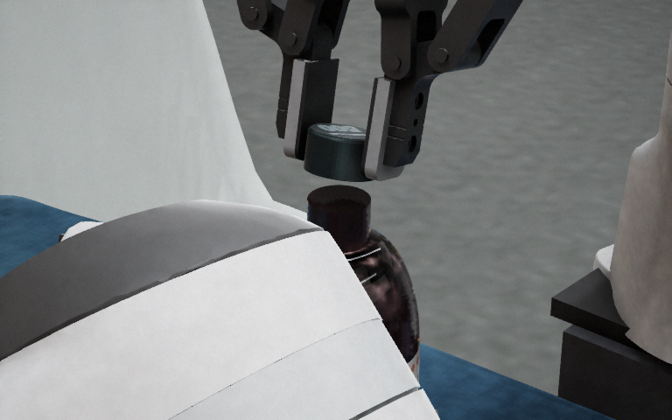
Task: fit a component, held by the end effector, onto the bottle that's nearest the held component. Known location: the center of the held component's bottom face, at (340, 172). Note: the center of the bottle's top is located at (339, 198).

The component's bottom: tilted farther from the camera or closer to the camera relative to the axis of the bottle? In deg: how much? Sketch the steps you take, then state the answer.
If it were straight, the component would be seen about 65° from end-on
It's seen about 77° from end-on
Its upper end leans 77 - 65 = 12° farther from the camera, so its bottom points closer to the camera
So: Closer, 12°
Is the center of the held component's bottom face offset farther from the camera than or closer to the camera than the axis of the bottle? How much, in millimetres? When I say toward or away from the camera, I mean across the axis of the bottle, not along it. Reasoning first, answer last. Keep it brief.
Bottom at (340, 172), bottle at (339, 198)
Gap along the axis ≈ 10.7 mm
Pushed straight on, it lands at (340, 198)
Its miss has a component of 0.6 px farther from the camera
Scale that way ≈ 1.16 px/mm
Offset = 0.6 / 1.16 = 0.5 mm
So: Farther, 0.5 mm
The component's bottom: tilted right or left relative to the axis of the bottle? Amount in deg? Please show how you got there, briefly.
Bottom at (340, 172)
10 mm back along its center line: (344, 146)
If it were straight, that would be at (340, 147)
The difference has a component of 3.2 px right
At about 2.7 px/mm, that's 3.2 / 2.7 = 1.2 mm
Its upper end leans asin(1.2 / 10) = 7° that way, so its bottom points left
So: Left, 7°
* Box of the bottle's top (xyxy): [307, 184, 371, 212]
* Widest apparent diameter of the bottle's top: 64 px
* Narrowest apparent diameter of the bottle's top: 28 px
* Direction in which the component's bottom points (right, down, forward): [-0.13, 0.96, 0.24]
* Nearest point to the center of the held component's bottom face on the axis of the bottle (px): (339, 172)
